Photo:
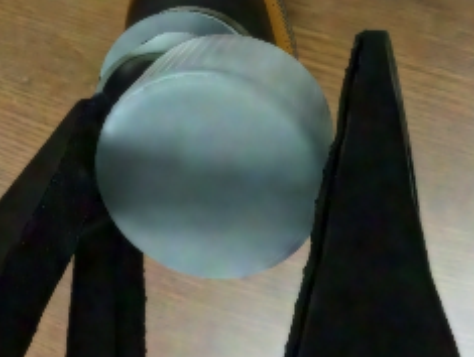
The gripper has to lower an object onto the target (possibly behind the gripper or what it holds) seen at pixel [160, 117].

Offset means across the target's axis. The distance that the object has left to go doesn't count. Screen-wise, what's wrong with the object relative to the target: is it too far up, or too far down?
It's too far down on the screen.
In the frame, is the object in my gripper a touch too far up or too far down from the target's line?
down
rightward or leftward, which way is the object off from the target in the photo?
rightward
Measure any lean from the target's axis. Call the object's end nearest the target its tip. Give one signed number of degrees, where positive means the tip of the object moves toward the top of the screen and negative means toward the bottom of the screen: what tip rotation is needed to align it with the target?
-7
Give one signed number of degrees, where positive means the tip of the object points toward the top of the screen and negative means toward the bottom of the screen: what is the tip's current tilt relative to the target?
7
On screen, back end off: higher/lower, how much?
Lower, 7°
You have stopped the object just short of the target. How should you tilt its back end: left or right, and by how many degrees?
Right, 3°
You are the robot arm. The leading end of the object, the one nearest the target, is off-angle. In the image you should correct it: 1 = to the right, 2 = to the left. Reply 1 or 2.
2
